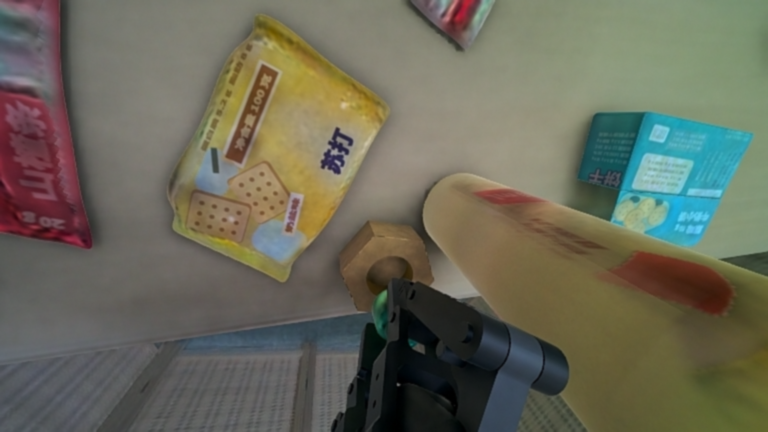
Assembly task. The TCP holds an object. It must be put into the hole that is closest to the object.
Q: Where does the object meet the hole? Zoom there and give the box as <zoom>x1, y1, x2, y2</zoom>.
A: <zoom>330, 230, 440, 340</zoom>
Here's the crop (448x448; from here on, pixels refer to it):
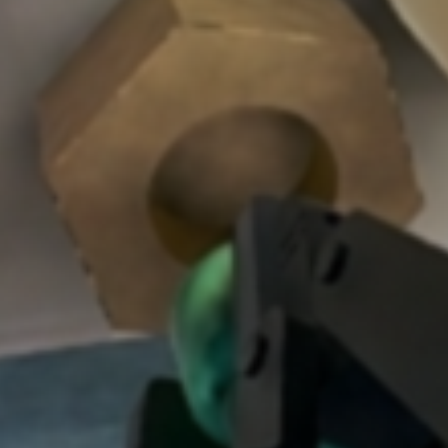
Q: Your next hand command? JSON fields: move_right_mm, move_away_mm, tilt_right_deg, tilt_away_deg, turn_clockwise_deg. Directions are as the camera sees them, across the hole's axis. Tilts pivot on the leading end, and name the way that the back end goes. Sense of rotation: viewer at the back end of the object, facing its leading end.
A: {"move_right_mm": 4.6, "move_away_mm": -7.6, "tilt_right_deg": 0, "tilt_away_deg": -1, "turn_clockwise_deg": 0}
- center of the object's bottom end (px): (261, 308)
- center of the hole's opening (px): (244, 193)
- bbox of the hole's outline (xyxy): [148, 105, 338, 276]
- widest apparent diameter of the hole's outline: 196 px
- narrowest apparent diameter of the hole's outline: 164 px
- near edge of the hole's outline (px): (214, 113)
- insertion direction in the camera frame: [-0.20, -0.32, 0.93]
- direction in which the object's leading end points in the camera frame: [-0.20, -0.33, 0.92]
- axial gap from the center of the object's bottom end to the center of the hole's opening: 21.4 mm
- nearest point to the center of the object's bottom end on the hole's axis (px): (273, 263)
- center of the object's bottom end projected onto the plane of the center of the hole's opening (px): (234, 234)
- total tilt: 0.8°
